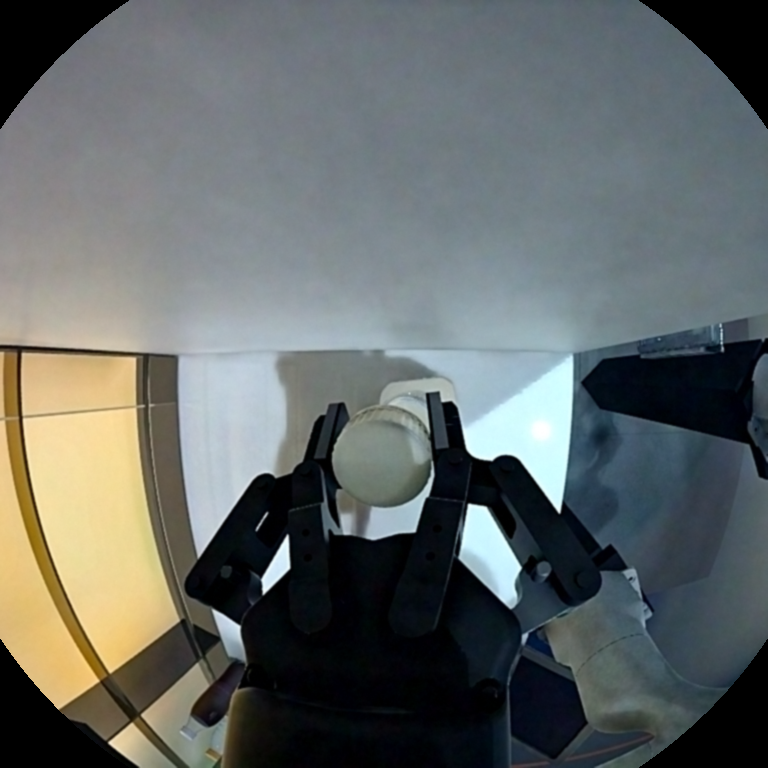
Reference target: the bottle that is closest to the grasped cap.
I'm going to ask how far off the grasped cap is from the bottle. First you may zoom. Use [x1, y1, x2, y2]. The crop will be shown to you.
[280, 340, 450, 510]
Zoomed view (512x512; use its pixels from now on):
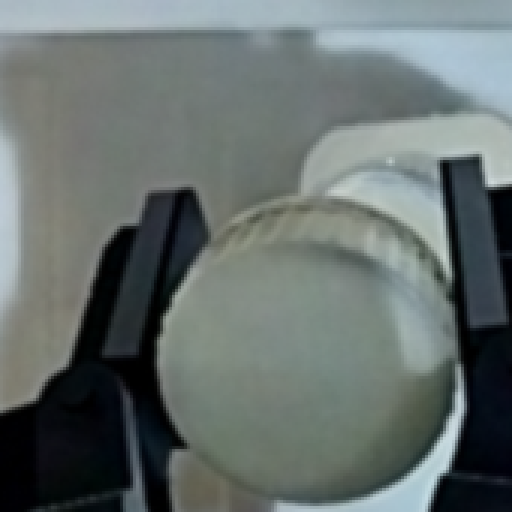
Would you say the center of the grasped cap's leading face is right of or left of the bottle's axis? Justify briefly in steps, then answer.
Leading end at (320, 327), bottle at (376, 278)
Gap along the axis ≈ 32.0 mm
Pushed straight on, it lands at (356, 288)
Its miss has a component of 19.2 px left
Scale that way ≈ 5.5 px/mm
Offset = 19.2 / 5.5 = 3.5 mm
So: Left
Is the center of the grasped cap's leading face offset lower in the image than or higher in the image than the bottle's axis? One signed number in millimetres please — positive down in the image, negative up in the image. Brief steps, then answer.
Leading end at (320, 327), bottle at (376, 278)
Gap along the axis ≈ 32.0 mm
Pushed straight on, it lands at (356, 288)
Its miss has a component of 11.2 px down in the image
Scale that way ≈ 5.46 px/mm
Offset = 11.2 / 5.46 = 2.1 mm
So: 2.1
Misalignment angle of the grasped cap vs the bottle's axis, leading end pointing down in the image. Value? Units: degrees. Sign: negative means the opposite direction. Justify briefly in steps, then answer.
Leading end at (320, 327)
10 mm back along its center line: (311, 355)
If it were straight, that would be at (305, 342)
The difference has a component of 12.4 px down in the image
At about 6.98 px/mm, that's 12.4 / 6.98 = 1.8 mm
Its back end leans asin(1.8 / 10) = 10° that way, so its leading end points up in the image
So: -10
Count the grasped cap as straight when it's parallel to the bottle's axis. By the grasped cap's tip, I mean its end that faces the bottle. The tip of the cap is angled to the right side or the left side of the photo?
It is angled to the left side.
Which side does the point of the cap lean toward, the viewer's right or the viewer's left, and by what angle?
The viewer's left, 5°
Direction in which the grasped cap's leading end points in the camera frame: [0.12, -0.20, 0.97]
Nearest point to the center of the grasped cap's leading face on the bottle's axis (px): (343, 314)
